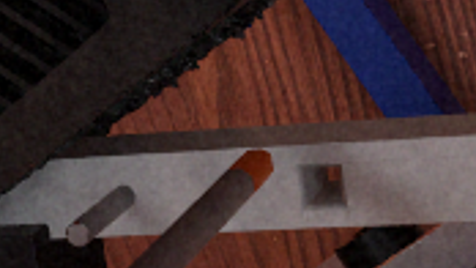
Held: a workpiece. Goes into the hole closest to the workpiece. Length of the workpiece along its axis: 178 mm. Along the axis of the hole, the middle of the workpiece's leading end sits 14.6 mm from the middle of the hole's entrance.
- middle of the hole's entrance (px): [321, 186]
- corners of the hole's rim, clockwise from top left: [300, 168], [338, 166], [343, 205], [305, 207]
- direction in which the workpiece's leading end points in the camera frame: [0.30, -0.19, 0.93]
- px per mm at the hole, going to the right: 6.1
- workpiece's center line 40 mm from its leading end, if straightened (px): [175, 236]
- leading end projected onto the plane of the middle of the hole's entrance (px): [291, 134]
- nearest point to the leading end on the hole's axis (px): [296, 213]
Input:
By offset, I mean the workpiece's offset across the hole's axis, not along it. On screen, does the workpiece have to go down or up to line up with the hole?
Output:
Down
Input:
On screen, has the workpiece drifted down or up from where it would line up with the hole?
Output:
Up
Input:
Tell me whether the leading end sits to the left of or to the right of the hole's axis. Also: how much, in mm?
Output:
left, 5.1 mm
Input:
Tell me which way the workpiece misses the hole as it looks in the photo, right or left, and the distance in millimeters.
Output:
Left, 5.1 millimeters
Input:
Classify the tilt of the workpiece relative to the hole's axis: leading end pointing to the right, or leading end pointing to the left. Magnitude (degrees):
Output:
left, 1°
